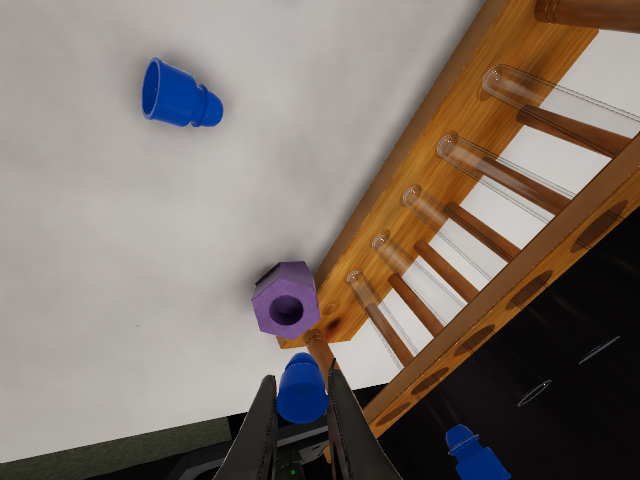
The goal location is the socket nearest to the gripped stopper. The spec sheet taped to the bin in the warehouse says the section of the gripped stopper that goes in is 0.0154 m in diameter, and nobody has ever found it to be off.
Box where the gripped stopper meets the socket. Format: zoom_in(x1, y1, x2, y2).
zoom_in(230, 240, 440, 450)
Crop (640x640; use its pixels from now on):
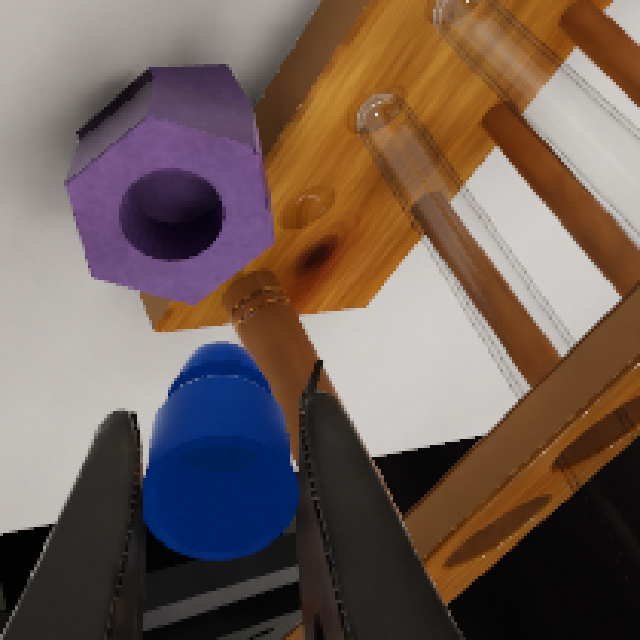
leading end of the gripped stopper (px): [219, 366]
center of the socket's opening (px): [171, 215]
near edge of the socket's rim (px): [174, 168]
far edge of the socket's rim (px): [169, 261]
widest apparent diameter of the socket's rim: 105 px
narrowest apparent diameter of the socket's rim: 92 px
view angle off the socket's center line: 31°
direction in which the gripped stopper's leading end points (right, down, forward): [-0.06, -0.29, 0.96]
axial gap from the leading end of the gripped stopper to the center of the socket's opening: 0.0401 m
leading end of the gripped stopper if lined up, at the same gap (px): [153, 384]
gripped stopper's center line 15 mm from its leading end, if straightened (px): [219, 462]

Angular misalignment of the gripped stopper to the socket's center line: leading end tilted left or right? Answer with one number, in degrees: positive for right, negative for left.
0

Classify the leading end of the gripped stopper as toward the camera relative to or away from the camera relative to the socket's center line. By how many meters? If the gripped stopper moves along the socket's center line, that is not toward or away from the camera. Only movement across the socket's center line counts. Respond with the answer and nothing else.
toward, 0.0031 m

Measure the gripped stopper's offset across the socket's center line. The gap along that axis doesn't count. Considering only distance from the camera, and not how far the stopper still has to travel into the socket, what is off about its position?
It is too close to the camera
